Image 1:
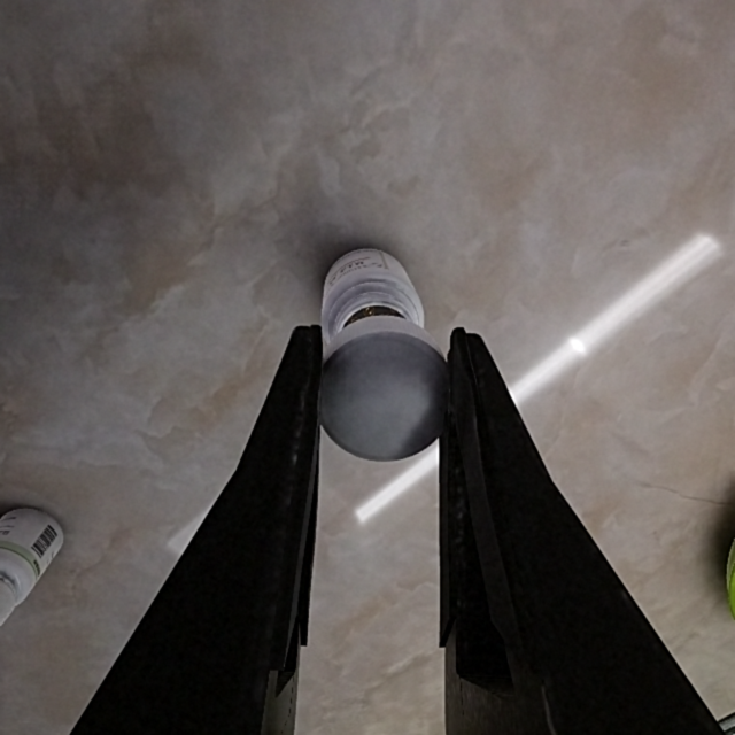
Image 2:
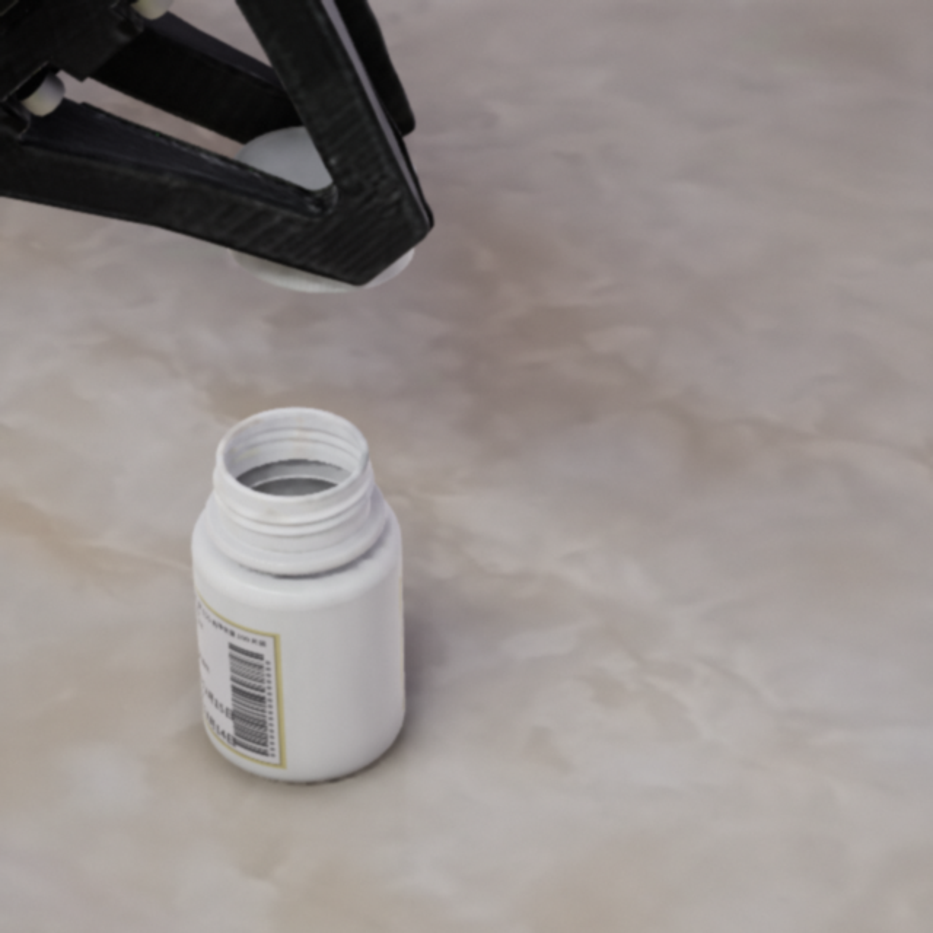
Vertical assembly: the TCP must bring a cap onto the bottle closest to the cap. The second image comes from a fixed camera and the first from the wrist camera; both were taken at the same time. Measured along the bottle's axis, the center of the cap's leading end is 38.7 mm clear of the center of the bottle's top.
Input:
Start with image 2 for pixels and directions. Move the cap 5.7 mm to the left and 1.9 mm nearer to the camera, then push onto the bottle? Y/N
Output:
No. Tilt the cap's tail end 4.2° to the left and 2.2° nearer to the camera, pivoting on its leading end. Then make that move, and push it straight on.
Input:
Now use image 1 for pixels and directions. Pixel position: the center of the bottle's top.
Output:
(376, 341)
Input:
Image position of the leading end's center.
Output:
(382, 377)
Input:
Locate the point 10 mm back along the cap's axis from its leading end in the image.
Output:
(384, 395)
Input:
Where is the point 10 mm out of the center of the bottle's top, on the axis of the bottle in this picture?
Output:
(379, 353)
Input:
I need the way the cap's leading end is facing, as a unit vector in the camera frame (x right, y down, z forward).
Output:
[-0.02, -0.33, 0.94]
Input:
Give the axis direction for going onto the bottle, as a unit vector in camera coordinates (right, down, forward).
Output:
[-0.05, -0.40, 0.91]
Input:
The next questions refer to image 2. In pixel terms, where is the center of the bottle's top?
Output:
(292, 452)
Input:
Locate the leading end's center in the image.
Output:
(320, 243)
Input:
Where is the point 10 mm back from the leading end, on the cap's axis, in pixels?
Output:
(323, 186)
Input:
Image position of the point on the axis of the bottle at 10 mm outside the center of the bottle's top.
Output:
(290, 402)
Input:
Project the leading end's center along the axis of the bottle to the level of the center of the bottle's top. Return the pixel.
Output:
(328, 443)
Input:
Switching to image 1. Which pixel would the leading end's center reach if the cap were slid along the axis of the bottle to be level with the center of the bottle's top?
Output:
(371, 322)
